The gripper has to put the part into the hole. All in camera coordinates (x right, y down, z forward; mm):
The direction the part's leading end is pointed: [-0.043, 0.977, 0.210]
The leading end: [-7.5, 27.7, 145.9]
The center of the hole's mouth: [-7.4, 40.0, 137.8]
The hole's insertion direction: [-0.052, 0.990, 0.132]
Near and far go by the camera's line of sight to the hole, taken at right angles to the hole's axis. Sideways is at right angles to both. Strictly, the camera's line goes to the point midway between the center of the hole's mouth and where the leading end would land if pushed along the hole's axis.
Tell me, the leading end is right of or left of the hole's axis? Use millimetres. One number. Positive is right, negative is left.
-0.4
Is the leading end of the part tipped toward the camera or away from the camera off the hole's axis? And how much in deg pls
away, 4.5°
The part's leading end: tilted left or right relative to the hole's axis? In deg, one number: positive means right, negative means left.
0.6
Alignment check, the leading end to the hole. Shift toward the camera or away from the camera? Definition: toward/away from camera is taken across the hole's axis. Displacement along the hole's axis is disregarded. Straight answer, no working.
toward
